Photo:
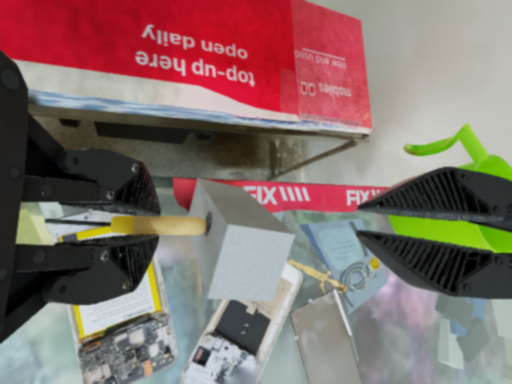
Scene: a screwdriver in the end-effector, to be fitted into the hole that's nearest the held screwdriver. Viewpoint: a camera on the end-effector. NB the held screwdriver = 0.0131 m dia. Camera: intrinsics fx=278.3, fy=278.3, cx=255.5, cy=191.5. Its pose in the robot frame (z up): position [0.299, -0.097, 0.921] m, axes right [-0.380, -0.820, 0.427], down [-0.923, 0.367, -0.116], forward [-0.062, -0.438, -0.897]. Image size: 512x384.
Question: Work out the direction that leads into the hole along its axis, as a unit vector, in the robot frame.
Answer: [-0.54, -0.84, 0.00]

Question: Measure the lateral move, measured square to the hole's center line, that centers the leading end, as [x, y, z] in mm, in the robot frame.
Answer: [2.0, -1.3, -1.8]

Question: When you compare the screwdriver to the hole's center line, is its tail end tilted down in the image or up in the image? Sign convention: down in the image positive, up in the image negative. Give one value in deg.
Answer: 7

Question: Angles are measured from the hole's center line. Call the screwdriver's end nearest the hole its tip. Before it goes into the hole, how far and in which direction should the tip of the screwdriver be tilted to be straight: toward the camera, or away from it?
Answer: 3° toward the camera

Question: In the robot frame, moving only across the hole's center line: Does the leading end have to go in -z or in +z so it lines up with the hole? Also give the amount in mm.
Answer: Hard to tell from this view: somewhere between 6.0 mm -z and 6.0 mm +z. A closer look or another angle would help.

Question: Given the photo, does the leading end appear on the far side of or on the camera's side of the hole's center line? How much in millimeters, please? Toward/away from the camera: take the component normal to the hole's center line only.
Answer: Can't tell exactly from this view: probably between 9.0 mm to the camera's side and 3.0 mm to the far side. I'd look again from closer, or from another side.
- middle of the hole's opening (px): (207, 223)
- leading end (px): (204, 226)
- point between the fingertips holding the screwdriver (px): (153, 225)
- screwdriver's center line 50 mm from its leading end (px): (131, 224)
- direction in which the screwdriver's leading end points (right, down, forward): [0.88, 0.07, 0.47]
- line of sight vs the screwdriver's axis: 72°
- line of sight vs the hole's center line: 75°
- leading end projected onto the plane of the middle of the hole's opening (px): (208, 226)
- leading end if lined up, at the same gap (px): (204, 223)
